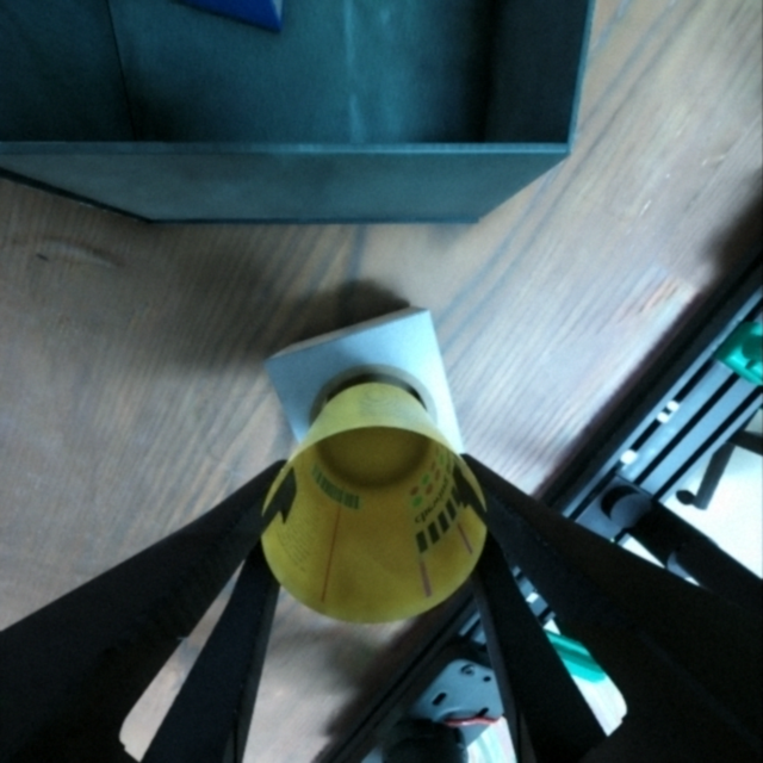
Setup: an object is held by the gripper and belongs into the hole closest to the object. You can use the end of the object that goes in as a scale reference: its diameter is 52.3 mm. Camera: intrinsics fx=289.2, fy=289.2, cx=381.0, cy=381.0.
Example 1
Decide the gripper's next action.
Swing the object's back end 6° further from the camera, pivoting on its leading end. Then push it straight in.
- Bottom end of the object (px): (373, 435)
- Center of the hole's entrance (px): (373, 424)
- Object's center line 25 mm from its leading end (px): (373, 460)
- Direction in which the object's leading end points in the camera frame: [-0.04, -0.17, 0.98]
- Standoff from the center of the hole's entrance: 10.6 mm
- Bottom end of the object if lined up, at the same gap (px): (373, 434)
